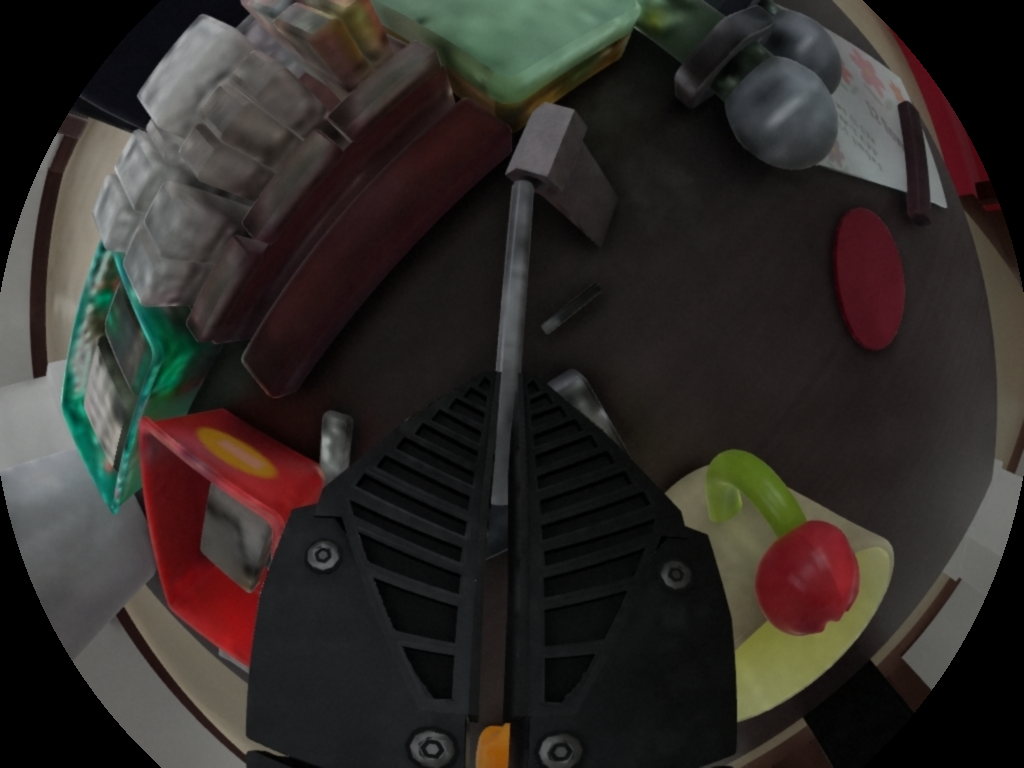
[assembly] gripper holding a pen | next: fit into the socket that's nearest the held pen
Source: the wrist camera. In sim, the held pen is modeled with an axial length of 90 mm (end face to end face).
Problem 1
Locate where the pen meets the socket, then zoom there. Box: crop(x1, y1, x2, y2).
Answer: crop(450, 140, 600, 290)
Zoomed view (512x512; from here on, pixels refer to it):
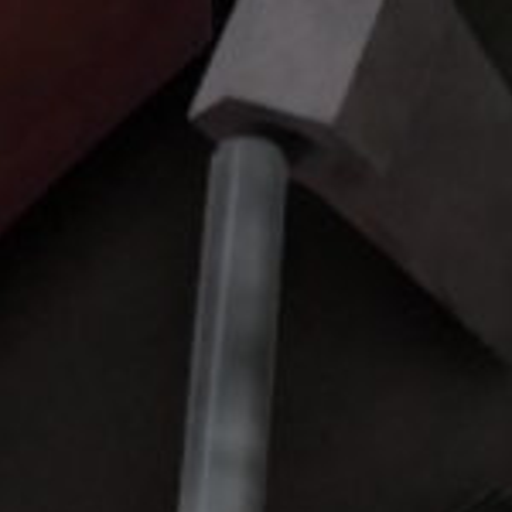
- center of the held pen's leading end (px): (249,153)
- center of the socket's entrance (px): (284,146)
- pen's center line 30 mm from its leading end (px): (224,467)
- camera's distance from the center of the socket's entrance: 11.2 cm
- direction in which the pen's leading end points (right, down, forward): [0.08, -1.00, 0.04]
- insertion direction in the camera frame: [0.34, -0.92, -0.17]
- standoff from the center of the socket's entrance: 1.8 mm
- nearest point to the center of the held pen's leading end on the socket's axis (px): (277,163)
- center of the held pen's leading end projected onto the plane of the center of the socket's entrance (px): (256,136)

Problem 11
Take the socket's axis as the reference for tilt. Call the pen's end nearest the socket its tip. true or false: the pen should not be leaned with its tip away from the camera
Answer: true

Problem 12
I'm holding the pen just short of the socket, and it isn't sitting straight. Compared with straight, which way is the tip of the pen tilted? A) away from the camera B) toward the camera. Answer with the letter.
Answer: A

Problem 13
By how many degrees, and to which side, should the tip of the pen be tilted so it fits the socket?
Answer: 14° to the right

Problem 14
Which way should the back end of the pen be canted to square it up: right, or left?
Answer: It should be canted left.
